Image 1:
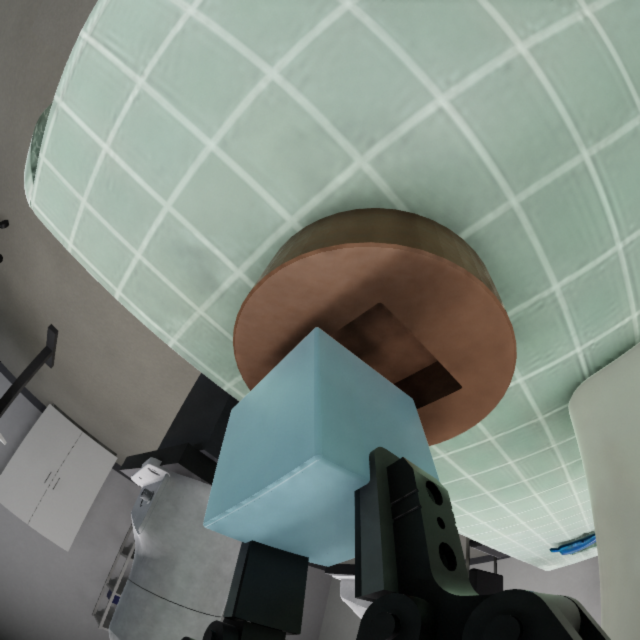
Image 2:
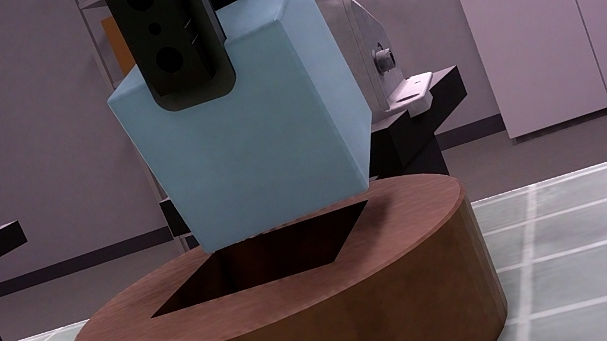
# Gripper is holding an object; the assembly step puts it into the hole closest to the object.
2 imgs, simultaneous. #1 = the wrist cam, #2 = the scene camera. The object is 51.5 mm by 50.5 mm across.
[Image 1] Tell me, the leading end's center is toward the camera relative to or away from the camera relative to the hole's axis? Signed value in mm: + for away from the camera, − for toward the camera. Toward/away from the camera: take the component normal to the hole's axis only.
1.7
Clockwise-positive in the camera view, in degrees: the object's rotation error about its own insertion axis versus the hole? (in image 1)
-2°
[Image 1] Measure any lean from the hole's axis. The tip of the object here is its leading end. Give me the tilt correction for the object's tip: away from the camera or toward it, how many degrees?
Toward the camera, 10°
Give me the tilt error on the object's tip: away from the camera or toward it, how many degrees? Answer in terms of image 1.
Away from the camera, 10°
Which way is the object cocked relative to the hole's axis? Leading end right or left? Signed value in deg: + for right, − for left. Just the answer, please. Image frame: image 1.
-11
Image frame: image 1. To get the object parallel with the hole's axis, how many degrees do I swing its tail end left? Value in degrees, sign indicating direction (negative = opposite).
11
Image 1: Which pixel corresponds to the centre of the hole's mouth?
(371, 380)
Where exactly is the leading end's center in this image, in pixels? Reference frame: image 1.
(321, 406)
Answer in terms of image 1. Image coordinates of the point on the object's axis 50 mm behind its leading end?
(324, 526)
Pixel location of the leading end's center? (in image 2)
(294, 179)
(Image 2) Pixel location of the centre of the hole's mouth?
(267, 254)
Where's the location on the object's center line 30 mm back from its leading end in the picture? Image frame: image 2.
(246, 95)
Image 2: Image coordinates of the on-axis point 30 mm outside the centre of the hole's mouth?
(227, 160)
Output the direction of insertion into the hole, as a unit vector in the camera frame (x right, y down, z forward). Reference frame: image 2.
[0.37, 0.92, 0.15]
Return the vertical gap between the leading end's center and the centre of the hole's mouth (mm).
16.1 mm
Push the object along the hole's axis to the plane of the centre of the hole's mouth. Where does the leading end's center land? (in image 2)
(314, 228)
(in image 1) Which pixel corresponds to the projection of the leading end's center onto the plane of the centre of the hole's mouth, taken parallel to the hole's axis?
(329, 375)
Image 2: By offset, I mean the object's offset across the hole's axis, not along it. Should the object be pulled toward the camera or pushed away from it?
pulled
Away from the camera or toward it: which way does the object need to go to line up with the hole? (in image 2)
toward
